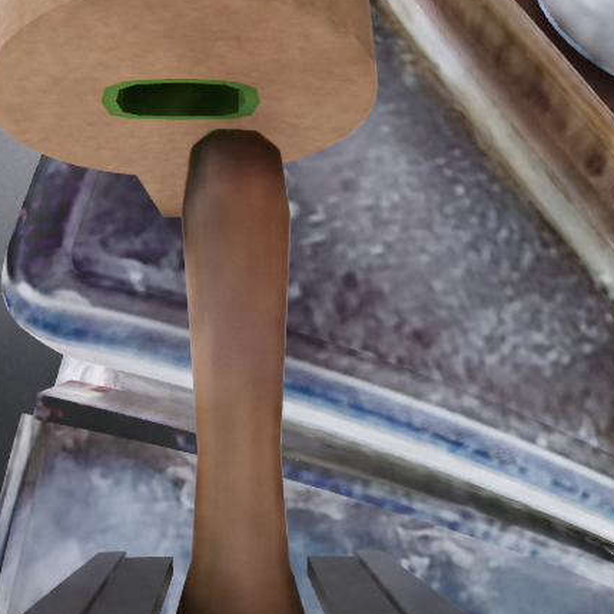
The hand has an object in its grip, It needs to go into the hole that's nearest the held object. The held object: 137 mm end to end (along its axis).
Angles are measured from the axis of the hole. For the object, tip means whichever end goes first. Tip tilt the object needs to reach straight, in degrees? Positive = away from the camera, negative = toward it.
-14.3°

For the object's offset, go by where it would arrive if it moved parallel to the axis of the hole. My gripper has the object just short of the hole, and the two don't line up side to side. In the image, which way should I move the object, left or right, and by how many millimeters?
Left, 10.6 mm

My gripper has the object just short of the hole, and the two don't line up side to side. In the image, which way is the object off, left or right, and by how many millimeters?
Right, 10.6 mm

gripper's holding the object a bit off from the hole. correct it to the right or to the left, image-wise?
to the left

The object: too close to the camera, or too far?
Too close

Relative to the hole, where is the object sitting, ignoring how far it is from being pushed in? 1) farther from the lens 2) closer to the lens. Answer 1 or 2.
2

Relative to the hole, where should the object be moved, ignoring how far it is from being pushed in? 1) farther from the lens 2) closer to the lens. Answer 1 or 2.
1
